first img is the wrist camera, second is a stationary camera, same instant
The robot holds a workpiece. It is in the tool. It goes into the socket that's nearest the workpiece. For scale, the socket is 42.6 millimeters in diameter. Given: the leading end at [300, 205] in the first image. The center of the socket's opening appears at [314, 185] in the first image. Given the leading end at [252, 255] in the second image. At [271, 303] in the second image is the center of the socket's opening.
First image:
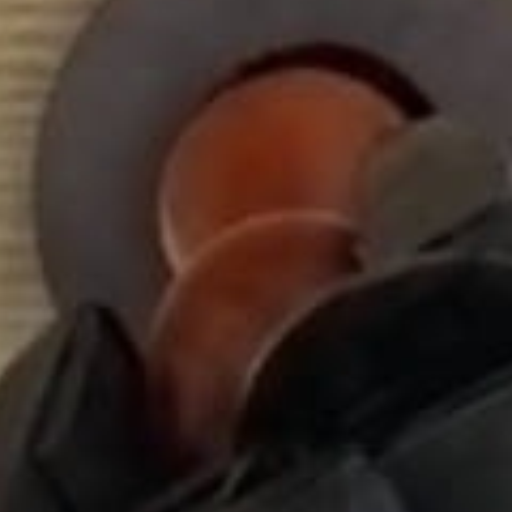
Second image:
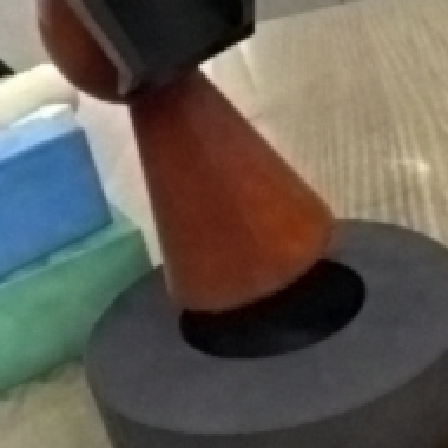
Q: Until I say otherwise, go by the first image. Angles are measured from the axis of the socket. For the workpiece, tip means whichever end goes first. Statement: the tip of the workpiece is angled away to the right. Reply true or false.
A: false
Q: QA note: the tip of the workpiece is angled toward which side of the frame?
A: Left
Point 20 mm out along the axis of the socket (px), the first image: [301, 197]
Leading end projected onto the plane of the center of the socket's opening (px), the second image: [263, 302]
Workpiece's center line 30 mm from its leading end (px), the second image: [190, 138]
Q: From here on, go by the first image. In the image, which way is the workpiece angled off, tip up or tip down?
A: Tip up
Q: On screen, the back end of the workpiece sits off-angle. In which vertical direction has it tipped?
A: Down
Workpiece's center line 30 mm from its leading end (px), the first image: [299, 280]
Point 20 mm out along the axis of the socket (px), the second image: [252, 223]
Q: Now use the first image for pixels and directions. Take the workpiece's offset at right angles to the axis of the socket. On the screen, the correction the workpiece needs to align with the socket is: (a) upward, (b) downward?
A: (a) upward
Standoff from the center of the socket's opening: 12.2 mm
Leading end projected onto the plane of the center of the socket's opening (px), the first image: [308, 197]
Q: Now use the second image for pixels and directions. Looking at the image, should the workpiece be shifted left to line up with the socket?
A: No
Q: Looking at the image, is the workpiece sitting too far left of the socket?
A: Yes
